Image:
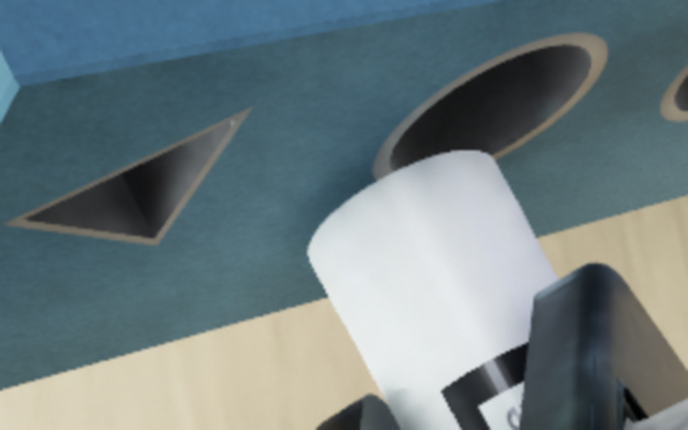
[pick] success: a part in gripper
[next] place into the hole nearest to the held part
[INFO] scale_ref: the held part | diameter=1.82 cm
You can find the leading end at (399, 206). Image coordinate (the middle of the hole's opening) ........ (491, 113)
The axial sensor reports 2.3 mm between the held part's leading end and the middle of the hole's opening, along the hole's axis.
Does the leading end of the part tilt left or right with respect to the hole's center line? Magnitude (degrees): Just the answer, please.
Right, 0.9 degrees
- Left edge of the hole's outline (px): (391, 171)
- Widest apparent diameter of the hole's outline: 230 px
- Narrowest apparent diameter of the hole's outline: 77 px
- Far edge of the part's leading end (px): (418, 232)
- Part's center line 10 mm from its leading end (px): (452, 304)
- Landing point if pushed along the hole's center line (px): (387, 184)
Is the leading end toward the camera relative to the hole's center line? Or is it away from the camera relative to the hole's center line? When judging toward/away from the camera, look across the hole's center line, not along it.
Away
